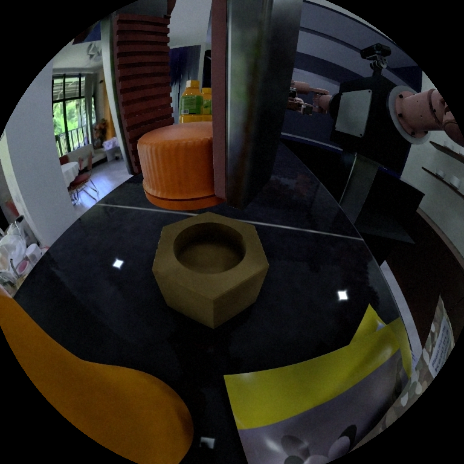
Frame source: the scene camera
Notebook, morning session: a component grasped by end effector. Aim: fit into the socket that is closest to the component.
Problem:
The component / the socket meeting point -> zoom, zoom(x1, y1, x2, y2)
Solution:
zoom(50, 100, 320, 370)
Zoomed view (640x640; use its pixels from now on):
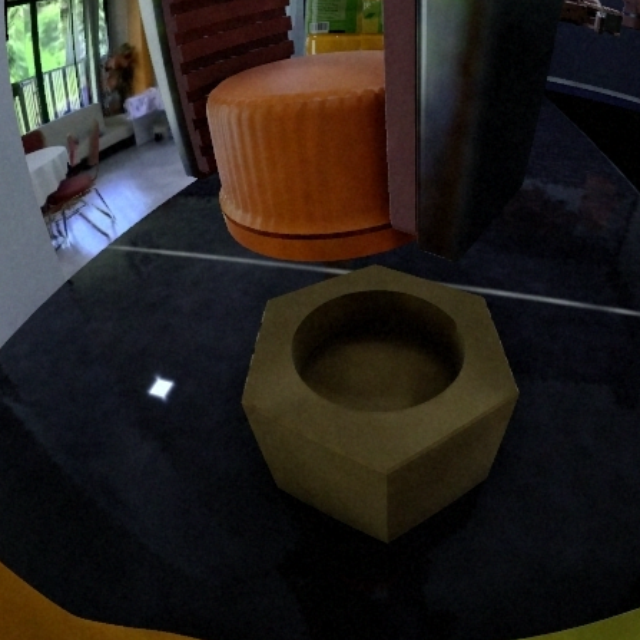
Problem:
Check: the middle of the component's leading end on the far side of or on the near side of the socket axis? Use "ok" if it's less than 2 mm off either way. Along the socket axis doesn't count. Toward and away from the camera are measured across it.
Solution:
Near side
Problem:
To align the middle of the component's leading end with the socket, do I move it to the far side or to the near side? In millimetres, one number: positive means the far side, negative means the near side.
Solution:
+6.8
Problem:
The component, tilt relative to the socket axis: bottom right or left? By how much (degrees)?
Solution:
Right, 3.9°
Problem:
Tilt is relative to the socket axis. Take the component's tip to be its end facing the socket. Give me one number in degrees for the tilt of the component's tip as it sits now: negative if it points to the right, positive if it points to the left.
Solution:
-3.9°
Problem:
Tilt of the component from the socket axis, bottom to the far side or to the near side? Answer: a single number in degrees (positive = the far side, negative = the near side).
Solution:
+4.9
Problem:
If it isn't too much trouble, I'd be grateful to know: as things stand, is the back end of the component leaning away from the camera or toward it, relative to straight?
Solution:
Toward
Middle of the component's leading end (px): (339, 191)
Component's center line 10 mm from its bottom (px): (333, 123)
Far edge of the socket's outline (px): (374, 290)
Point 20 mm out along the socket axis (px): (379, 255)
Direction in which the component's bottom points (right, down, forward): [-0.03, 0.72, 0.70]
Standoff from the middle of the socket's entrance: 34.5 mm
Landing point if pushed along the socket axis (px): (348, 367)
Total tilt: 6.2°
